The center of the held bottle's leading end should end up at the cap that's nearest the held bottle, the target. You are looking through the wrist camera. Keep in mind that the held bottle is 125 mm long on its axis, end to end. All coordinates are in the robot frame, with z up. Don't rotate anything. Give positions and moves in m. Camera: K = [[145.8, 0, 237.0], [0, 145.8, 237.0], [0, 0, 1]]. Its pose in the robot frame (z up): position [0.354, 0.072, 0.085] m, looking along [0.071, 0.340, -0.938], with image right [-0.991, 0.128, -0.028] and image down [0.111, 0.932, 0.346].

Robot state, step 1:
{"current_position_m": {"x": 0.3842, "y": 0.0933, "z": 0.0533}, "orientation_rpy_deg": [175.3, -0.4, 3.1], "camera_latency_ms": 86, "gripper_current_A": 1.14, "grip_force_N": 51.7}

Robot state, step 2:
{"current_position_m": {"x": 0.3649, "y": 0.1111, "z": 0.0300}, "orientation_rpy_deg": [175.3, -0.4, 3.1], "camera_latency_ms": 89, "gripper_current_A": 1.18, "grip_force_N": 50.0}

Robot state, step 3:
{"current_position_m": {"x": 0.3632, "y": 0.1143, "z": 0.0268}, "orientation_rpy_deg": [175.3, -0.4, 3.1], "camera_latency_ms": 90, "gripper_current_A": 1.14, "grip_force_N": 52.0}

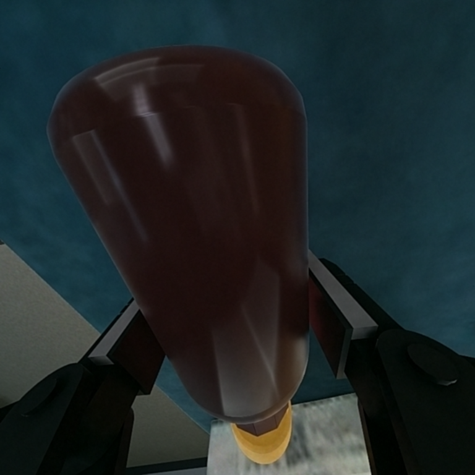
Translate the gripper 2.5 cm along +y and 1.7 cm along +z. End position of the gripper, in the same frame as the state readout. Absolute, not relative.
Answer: {"x": 0.3632, "y": 0.1393, "z": 0.0438}

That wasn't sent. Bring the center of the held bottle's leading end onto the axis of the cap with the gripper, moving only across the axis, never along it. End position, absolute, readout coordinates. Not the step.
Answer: {"x": 0.3634, "y": 0.1143, "z": 0.0200}
